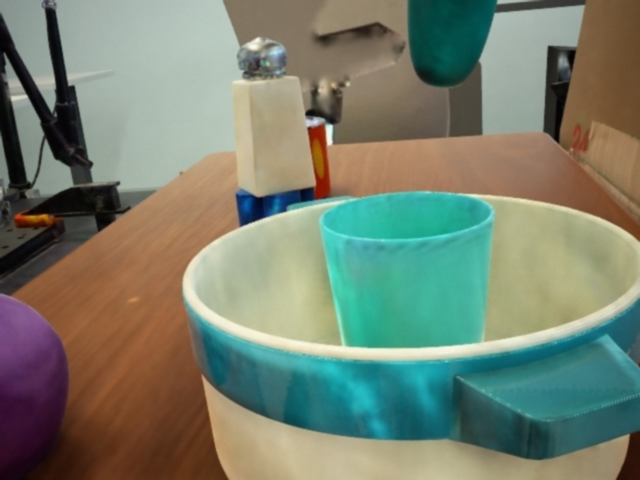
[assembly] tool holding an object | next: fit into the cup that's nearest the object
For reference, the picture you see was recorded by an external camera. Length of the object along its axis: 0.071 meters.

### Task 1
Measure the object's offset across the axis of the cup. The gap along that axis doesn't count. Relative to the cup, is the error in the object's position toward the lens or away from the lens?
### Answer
Away from the lens

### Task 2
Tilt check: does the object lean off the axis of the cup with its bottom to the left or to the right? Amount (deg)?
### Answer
Left, 9.7°

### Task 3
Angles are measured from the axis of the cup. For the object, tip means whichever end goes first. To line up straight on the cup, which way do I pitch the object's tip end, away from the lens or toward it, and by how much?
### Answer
Away from the lens, 1.6°

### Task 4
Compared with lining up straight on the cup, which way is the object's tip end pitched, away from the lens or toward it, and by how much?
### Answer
Toward the lens, 1.6°

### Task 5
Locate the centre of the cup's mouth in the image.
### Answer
(405, 213)

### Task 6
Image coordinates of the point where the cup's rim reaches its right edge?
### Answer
(490, 209)

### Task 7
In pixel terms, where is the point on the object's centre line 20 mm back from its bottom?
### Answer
(450, 10)

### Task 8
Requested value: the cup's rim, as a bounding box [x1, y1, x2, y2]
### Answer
[323, 192, 490, 239]

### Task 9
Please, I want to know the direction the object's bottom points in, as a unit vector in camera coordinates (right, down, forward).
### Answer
[-0.09, 0.95, 0.30]

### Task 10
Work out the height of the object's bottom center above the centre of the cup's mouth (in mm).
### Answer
33 mm

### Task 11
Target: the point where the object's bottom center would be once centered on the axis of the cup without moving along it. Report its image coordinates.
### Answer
(399, 92)

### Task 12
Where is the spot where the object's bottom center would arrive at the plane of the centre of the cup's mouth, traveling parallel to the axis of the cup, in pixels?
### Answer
(444, 206)

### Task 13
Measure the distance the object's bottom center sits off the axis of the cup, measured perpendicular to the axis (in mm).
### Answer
12 mm
